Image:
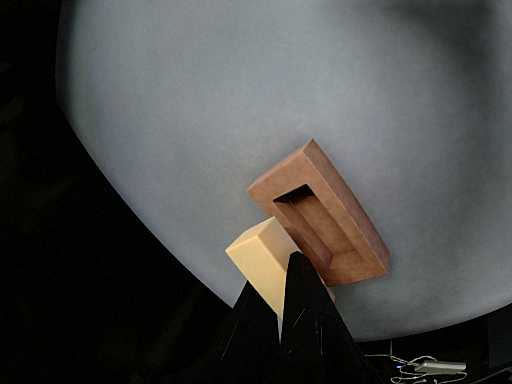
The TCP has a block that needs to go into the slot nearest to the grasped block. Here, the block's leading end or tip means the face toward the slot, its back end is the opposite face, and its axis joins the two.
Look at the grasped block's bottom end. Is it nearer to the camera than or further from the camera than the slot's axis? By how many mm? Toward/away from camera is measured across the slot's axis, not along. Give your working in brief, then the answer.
Leading end at (291, 265), slot at (321, 232)
Gap along the axis ≈ 22.4 mm
Pushed straight in, it lands at (304, 238)
Its miss has a component of 11.5 px further from the camera
Scale that way ≈ 1.17 px/mm
Offset = 11.5 / 1.17 = 9.8 mm
Answer: further, 9.8 mm

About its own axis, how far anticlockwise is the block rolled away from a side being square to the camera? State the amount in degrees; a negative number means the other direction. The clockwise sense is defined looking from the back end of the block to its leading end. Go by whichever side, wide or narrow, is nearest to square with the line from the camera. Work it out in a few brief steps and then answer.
Across its leading end, its midline runs from (259, 222) to (319, 301)
Square to the camera, that would run from (244, 240) to (339, 288)
So it's rolled about 32° clockwise
Answer: -32

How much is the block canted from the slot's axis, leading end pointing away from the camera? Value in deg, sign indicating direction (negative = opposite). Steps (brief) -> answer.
Leading end at (291, 265)
20 mm back along its center line: (278, 288)
If it were straight, that would be at (276, 294)
The difference has a component of 4.5 px nearer to the camera
At about 0.94 px/mm, that's 4.5 / 0.94 = 4.8 mm
Its back end leans asin(4.8 / 20) = 14° that way, so its leading end points further from the camera
Answer: 14

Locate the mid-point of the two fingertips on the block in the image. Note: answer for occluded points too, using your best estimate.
(279, 265)

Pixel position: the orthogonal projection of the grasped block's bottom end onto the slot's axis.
(309, 261)
